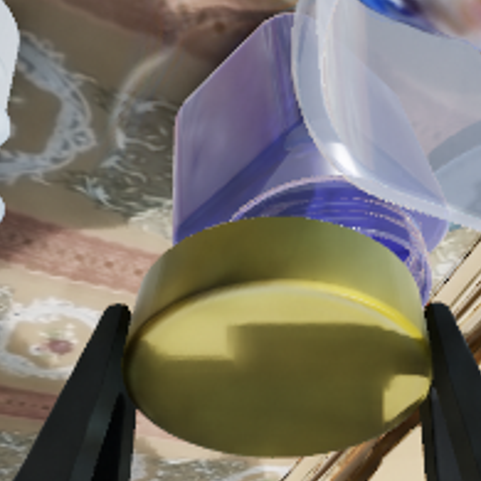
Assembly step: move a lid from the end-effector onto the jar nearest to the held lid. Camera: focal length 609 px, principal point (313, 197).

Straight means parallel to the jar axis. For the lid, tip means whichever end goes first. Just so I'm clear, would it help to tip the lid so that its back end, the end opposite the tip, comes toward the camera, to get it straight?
No
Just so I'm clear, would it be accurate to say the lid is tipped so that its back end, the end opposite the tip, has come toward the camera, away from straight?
Yes
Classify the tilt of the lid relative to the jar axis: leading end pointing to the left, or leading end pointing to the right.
right
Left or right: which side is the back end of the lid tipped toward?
Left
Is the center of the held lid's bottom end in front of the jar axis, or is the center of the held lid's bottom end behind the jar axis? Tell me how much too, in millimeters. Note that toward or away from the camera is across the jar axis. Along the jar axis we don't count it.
in front, 20 mm
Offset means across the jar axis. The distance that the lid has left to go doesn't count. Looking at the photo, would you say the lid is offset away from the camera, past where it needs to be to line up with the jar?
No
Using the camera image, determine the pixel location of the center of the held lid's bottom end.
(280, 319)
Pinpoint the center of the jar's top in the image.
(330, 303)
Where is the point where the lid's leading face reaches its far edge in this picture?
(296, 395)
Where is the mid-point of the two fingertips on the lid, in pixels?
(279, 313)
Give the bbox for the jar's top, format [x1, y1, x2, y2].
[224, 228, 432, 363]
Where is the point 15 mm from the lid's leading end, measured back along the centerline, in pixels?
(279, 384)
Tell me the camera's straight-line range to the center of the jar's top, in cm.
15.2 cm
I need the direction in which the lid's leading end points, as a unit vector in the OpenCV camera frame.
[-0.03, -0.65, 0.76]
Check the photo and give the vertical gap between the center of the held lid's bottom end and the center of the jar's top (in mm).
16 mm
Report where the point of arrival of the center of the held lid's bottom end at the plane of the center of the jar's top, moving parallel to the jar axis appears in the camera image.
(272, 258)
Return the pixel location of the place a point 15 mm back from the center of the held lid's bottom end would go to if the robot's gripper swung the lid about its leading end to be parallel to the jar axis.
(289, 384)
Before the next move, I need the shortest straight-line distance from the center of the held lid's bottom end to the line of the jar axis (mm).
23 mm
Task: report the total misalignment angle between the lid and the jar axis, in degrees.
7°
